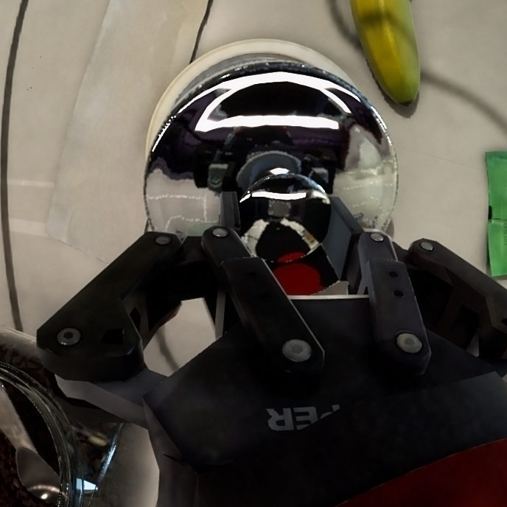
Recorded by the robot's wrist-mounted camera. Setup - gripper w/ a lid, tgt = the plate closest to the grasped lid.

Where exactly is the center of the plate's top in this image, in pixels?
(262, 151)

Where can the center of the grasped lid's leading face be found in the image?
(271, 185)

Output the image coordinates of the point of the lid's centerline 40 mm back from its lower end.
(283, 218)

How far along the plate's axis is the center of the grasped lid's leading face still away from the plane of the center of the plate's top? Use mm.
Unclear when looking along the axis: roughly 16 to 40 mm. A side view would settle it.

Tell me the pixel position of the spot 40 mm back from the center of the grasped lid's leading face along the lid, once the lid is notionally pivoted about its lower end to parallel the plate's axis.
(271, 185)

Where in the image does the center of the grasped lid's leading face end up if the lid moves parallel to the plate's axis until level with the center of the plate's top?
(272, 184)

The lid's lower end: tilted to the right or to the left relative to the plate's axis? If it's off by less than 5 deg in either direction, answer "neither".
Left

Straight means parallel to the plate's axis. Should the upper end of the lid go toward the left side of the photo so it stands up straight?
Yes

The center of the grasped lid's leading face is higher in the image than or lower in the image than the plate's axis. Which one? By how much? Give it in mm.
Lower, 21.0 mm

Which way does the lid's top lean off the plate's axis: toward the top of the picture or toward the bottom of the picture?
Down
